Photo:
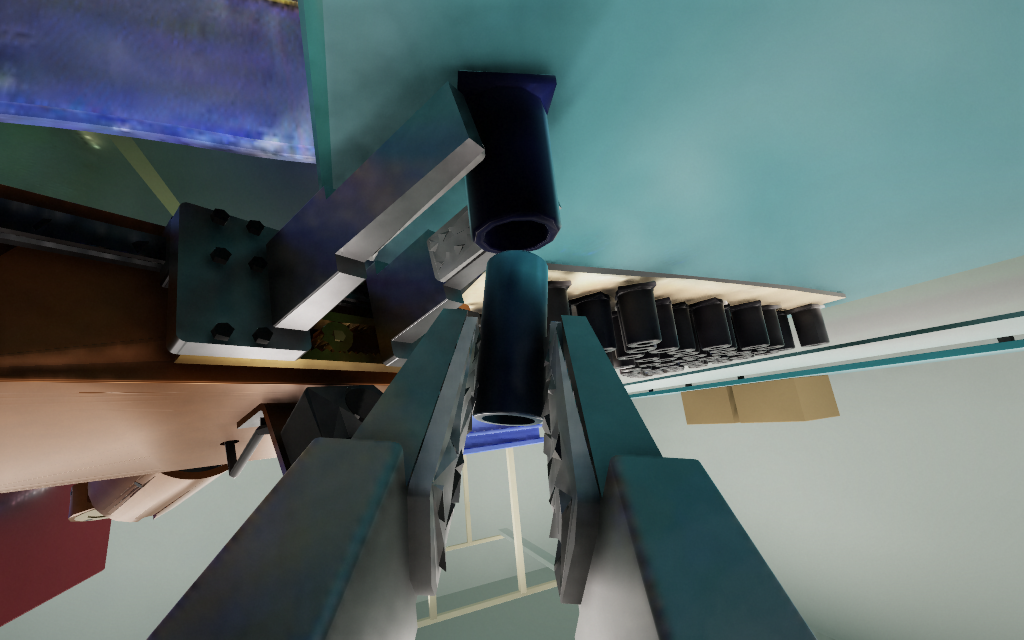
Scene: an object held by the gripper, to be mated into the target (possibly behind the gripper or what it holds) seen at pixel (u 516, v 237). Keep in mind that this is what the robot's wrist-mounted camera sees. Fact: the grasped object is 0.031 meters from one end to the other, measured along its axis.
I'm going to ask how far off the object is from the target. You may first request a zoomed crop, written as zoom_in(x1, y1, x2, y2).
zoom_in(390, 140, 700, 450)
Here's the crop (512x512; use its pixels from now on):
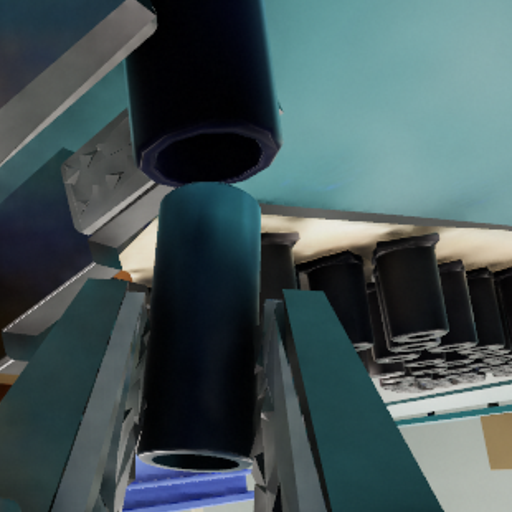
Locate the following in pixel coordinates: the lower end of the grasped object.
(210, 208)
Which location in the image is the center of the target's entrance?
(208, 160)
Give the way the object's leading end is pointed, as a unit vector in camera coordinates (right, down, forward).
[0.06, -0.91, 0.41]
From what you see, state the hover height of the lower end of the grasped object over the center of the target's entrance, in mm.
7.0
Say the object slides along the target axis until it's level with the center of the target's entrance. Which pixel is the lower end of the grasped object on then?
(204, 157)
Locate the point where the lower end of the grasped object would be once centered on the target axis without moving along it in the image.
(214, 211)
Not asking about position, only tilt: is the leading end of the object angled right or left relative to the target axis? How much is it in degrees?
8.2° right
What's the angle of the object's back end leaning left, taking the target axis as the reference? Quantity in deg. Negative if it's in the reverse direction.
8.2
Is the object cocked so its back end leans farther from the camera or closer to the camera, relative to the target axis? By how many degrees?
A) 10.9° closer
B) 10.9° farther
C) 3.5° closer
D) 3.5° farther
A
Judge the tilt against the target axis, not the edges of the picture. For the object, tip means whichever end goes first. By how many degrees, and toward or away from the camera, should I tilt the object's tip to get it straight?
10.9 degrees, toward the camera.
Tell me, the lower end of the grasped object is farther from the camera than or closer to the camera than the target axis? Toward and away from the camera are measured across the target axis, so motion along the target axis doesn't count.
closer
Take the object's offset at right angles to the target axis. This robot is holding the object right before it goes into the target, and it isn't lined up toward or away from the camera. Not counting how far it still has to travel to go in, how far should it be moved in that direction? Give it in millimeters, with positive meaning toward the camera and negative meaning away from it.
-1.1 mm
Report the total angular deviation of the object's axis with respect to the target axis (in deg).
13.6
